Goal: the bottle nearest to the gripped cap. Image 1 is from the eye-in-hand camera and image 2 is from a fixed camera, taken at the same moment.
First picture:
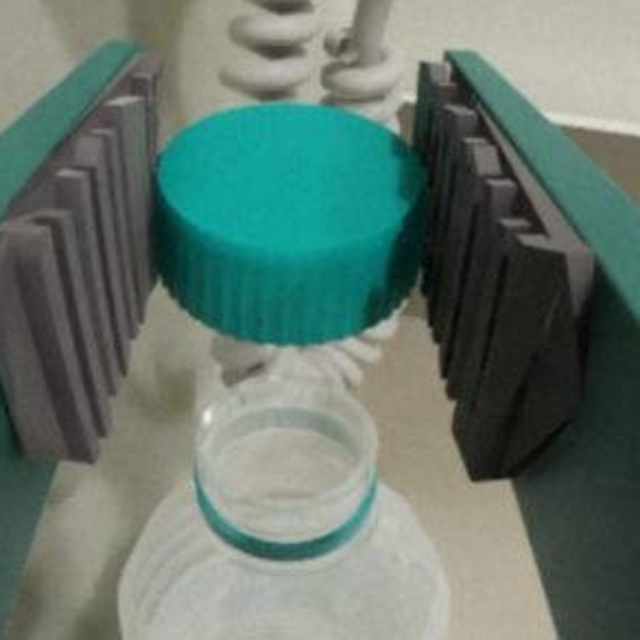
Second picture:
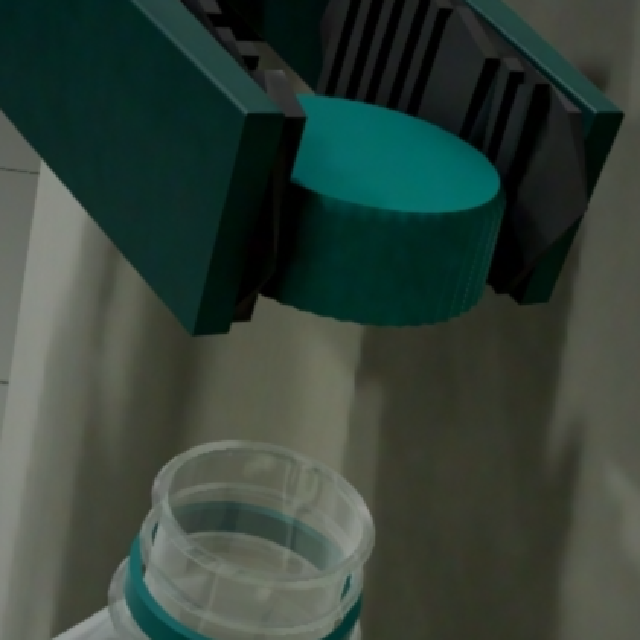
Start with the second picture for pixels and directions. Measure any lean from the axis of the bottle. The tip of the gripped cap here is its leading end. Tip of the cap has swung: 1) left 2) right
2
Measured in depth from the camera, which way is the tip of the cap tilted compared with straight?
Toward the camera
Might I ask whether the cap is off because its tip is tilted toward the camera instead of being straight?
Yes
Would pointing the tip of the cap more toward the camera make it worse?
Yes
